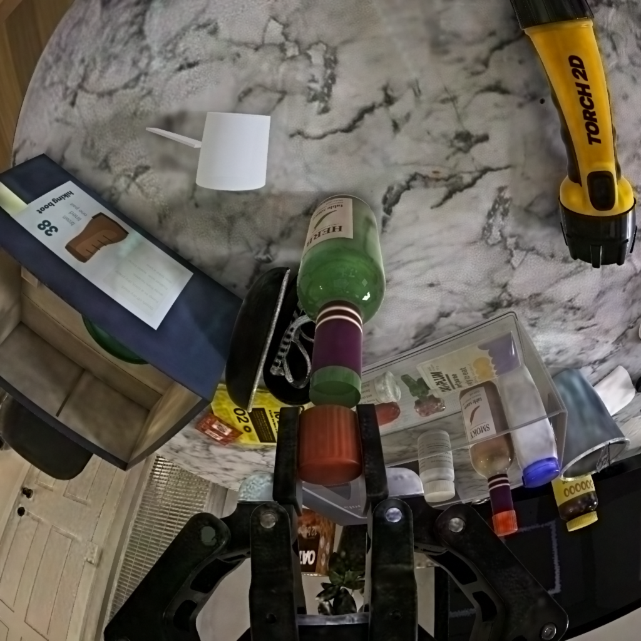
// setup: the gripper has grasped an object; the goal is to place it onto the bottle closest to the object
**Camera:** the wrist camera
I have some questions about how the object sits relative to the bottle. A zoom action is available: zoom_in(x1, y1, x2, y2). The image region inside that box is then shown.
zoom_in(270, 350, 420, 500)
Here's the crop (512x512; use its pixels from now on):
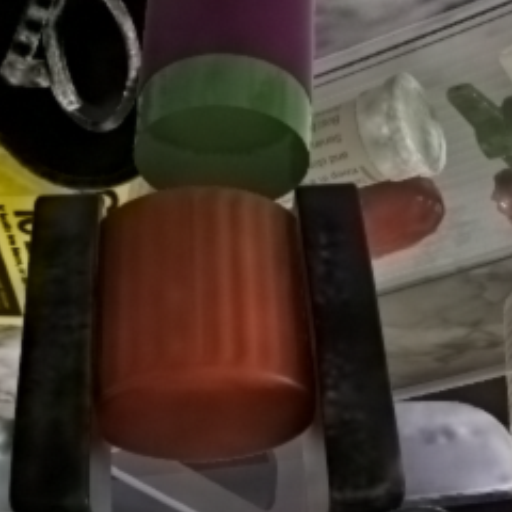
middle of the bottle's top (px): (221, 161)
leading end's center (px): (197, 245)
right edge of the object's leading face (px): (304, 243)
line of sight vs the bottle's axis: 54°
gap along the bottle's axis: 10.8 mm
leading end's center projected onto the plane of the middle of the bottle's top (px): (203, 168)
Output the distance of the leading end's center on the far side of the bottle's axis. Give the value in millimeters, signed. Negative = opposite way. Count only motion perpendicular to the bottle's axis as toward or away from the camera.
1.6
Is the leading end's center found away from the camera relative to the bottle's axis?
yes
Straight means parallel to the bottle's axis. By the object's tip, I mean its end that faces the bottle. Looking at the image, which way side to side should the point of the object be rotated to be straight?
Right
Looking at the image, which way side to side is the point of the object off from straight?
Left
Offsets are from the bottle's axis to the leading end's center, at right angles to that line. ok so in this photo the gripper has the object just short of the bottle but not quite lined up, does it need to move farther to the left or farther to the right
farther to the right
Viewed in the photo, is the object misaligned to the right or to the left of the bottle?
Left
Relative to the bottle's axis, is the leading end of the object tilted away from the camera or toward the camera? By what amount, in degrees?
1° away
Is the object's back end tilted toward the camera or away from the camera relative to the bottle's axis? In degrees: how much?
1° toward
